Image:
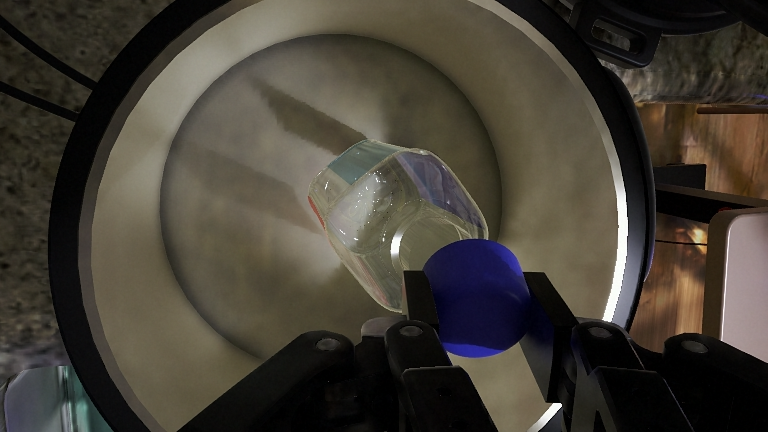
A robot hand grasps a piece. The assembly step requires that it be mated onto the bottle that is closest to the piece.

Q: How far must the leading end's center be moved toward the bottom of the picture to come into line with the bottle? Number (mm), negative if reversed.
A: 0.1
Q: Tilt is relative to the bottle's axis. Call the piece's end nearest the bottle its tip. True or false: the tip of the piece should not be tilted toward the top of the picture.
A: True
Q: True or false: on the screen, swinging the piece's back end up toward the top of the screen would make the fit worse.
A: False
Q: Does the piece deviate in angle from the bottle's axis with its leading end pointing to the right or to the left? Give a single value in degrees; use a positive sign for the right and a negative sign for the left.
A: 9
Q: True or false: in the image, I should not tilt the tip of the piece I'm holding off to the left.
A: False
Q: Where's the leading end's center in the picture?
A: [470, 279]
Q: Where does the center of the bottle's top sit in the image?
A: [443, 259]
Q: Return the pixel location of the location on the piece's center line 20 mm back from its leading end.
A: [481, 325]
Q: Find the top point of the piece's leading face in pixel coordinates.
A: [474, 237]
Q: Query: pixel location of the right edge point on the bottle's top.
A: [478, 257]
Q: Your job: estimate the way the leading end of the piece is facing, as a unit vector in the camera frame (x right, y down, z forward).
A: [-0.02, -0.53, 0.85]
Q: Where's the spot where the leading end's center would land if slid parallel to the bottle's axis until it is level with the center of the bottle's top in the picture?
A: [444, 259]
